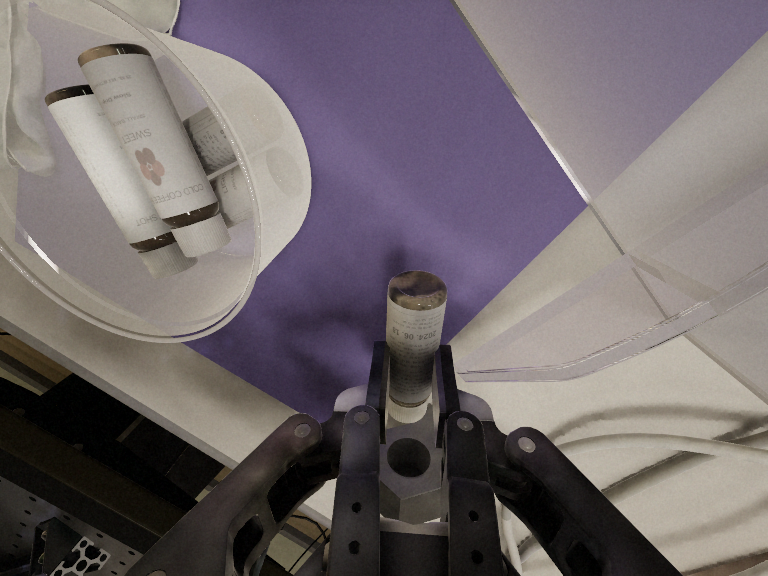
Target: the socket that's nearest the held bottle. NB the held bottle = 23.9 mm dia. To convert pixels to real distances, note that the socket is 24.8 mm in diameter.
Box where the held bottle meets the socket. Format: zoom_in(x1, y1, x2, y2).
zoom_in(250, 220, 570, 540)
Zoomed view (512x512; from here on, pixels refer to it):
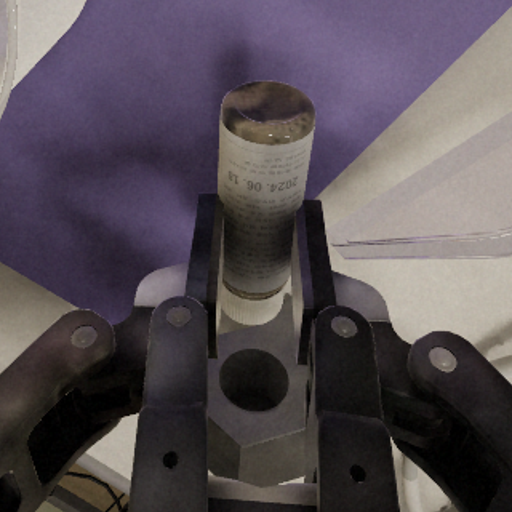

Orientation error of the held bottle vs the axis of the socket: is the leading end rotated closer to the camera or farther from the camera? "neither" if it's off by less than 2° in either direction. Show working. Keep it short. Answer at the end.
Leading end at (250, 297)
50 mm back along its center line: (261, 185)
If it were straight, that would be at (260, 171)
The difference has a component of 12.7 px closer to the camera
At about 2.05 px/mm, that's 12.7 / 2.05 = 6.2 mm
Its rear end leans asin(6.2 / 50) = 7° that way, so its leading end points farther from the camera
Final answer: Farther

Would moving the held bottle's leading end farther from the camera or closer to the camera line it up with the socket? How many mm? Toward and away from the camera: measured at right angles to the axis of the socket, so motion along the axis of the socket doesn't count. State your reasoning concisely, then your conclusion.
Leading end at (250, 297), socket at (253, 378)
Gap along the axis ≈ 36.9 mm
Pushed straight in, it lands at (244, 372)
Its miss has a component of 5.0 px farther from the camera
Scale that way ≈ 2.48 px/mm
Offset = 5.0 / 2.48 = 2.0 mm
Final answer: Closer, 2.0 mm
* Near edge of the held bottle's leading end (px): (247, 326)
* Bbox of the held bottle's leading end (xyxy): [218, 271, 282, 326]
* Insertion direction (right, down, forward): [-0.03, 0.88, 0.47]
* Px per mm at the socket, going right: 2.8
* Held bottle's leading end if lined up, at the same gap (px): (261, 304)
